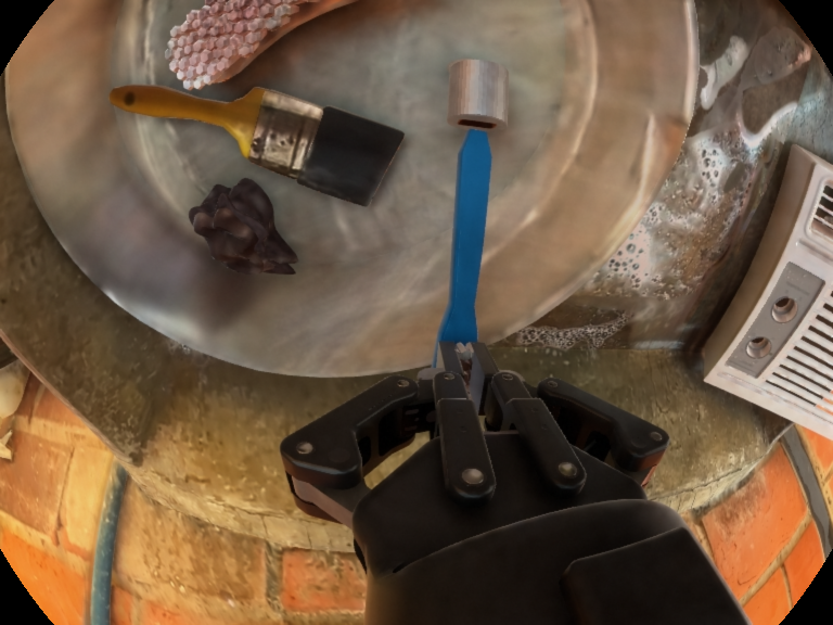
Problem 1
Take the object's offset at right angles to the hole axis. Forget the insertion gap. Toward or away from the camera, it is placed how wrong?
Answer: Too much toward the camera

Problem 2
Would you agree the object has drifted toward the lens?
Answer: Yes
